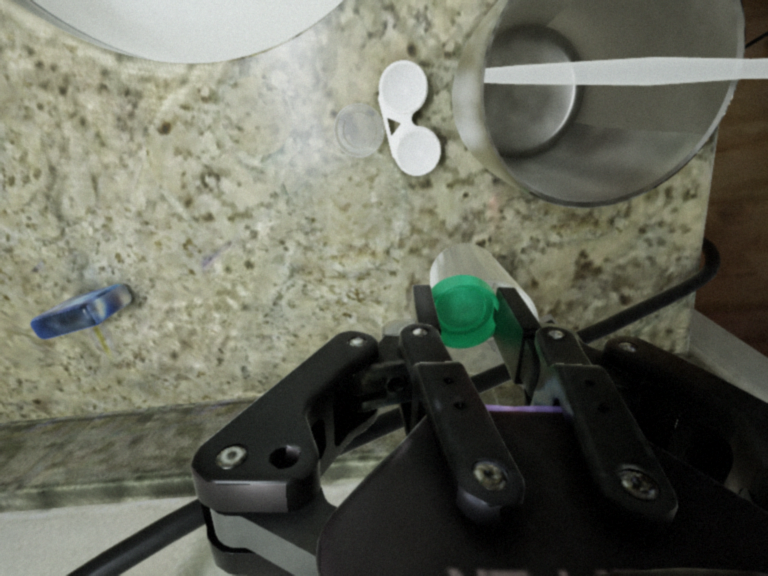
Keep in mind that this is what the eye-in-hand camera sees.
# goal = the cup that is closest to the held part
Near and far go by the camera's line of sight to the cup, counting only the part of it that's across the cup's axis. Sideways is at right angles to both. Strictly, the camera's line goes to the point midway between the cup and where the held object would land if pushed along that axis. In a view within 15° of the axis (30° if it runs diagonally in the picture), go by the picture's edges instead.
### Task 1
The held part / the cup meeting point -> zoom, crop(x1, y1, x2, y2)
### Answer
crop(250, 120, 600, 470)
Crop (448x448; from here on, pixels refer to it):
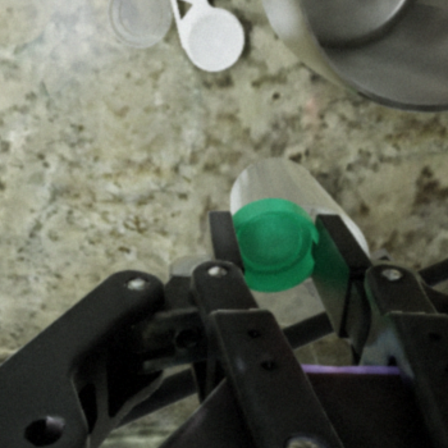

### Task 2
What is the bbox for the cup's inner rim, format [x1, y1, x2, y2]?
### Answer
[234, 208, 365, 323]

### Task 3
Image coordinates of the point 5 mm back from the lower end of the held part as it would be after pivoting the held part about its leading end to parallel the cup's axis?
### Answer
[270, 244]

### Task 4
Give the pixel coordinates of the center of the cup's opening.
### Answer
[299, 268]

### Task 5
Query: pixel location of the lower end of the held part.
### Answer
[268, 238]

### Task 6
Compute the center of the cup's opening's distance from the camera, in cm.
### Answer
21.0 cm

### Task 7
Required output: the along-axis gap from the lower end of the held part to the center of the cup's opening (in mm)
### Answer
23.9

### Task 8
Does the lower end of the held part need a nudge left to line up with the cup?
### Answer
No

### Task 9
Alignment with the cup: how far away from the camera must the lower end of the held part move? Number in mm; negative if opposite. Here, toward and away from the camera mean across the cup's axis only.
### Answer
28.0

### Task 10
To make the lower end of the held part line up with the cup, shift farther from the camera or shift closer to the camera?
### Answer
Farther

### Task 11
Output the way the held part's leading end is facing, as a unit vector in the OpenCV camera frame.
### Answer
[0.02, -0.47, 0.88]

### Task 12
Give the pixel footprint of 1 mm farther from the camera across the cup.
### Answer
2.3

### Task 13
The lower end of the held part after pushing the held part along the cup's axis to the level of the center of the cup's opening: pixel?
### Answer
[260, 210]

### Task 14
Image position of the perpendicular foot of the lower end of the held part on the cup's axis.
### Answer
[312, 301]

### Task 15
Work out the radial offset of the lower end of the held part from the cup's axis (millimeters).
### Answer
28.8
